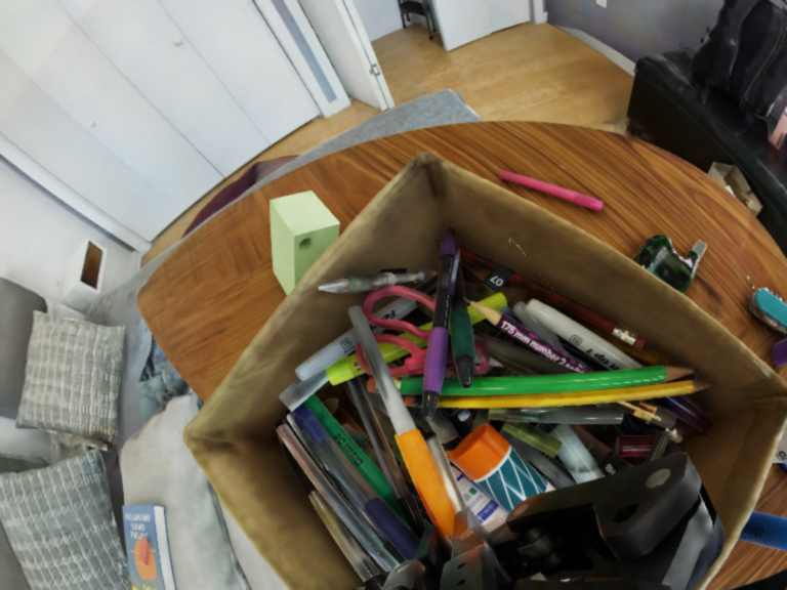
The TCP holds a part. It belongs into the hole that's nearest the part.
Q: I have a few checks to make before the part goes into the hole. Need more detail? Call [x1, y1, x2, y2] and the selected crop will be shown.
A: [210, 200, 380, 370]
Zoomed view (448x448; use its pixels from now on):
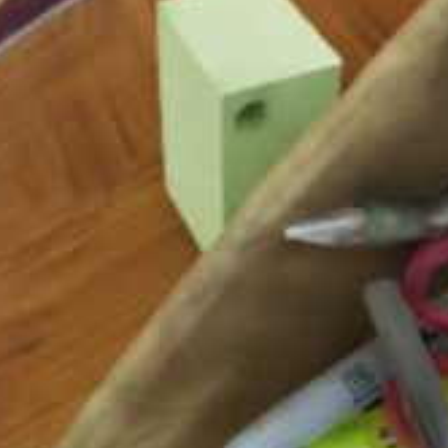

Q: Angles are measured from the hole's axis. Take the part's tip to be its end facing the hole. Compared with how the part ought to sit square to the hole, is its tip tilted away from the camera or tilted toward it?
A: Away from the camera

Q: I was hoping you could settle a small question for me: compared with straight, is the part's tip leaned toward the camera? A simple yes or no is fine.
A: No

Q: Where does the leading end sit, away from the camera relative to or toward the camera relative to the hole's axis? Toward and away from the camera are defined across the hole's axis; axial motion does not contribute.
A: Toward

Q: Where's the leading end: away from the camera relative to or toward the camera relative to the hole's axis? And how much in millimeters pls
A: Toward, 3.2 mm

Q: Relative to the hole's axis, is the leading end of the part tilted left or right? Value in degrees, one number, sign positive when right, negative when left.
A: 12

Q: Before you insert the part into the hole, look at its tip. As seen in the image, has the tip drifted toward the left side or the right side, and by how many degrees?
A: The right side, 12 degrees
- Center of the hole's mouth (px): [253, 116]
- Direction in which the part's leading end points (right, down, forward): [-0.37, -0.74, 0.56]
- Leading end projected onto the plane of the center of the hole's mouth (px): [248, 109]
